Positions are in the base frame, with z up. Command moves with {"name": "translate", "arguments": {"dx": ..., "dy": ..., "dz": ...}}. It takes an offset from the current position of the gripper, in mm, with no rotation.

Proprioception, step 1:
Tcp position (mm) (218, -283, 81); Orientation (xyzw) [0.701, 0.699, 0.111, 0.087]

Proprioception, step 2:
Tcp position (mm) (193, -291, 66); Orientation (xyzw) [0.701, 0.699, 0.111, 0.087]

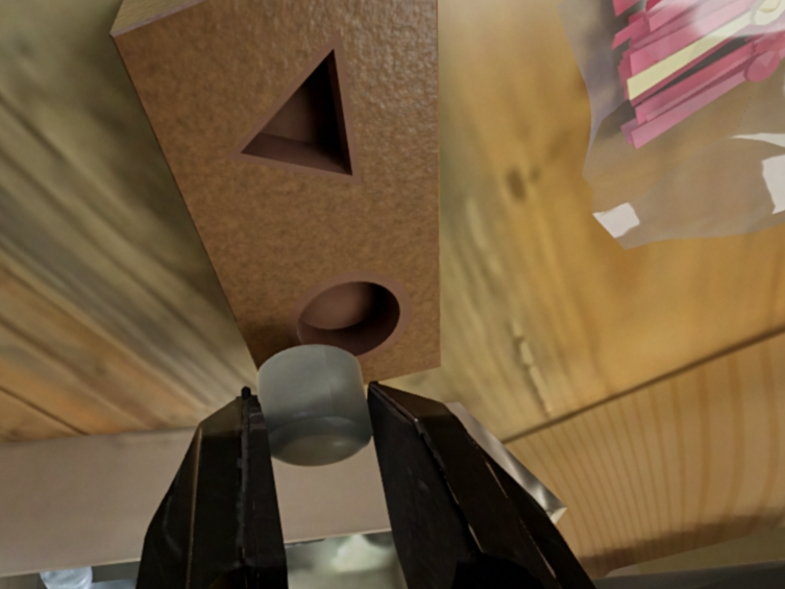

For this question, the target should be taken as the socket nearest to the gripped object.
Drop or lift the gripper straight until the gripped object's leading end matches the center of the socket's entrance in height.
{"name": "translate", "arguments": {"dx": 0, "dy": 0, "dz": -13}}
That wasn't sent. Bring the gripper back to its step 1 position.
{"name": "translate", "arguments": {"dx": 25, "dy": 8, "dz": 15}}
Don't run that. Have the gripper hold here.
{"name": "translate", "arguments": {"dx": 0, "dy": 0, "dz": 0}}
